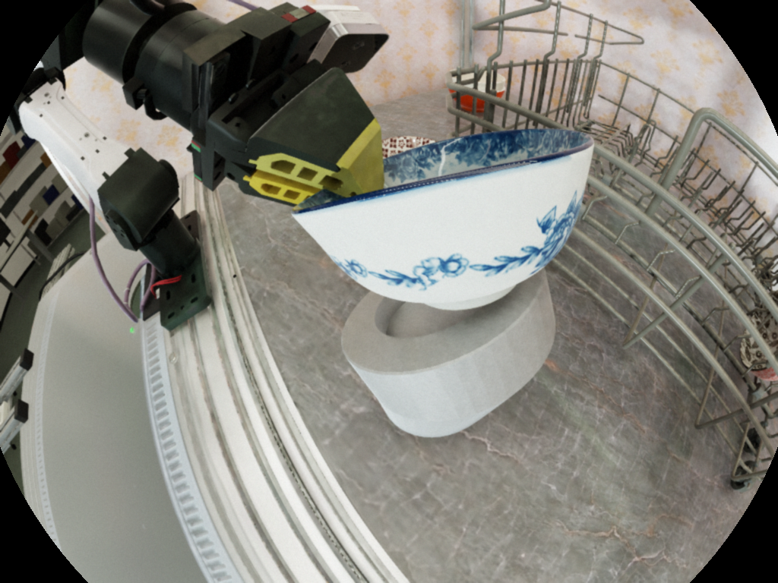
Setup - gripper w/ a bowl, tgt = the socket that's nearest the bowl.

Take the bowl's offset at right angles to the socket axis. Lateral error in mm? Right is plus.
16.5 mm
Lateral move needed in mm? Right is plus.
-16.5 mm
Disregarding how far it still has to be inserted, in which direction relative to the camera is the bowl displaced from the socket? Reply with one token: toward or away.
toward
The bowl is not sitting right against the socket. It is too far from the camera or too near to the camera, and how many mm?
Too near to the camera, by 13.4 mm.
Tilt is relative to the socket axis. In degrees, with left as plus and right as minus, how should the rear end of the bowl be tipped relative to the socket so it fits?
+8°
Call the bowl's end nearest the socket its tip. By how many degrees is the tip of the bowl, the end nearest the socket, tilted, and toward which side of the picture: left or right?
8° to the left
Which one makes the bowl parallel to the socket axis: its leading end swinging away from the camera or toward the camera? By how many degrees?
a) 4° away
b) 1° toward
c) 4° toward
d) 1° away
c
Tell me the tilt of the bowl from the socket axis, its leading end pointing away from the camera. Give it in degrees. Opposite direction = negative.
4
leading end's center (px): (467, 277)
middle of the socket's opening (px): (435, 290)
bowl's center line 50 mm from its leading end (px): (439, 167)
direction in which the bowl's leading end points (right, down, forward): [0.31, 0.82, 0.48]
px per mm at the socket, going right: 2.0
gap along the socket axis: 6.4 mm
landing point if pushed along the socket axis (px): (471, 288)
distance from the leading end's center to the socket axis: 21.3 mm
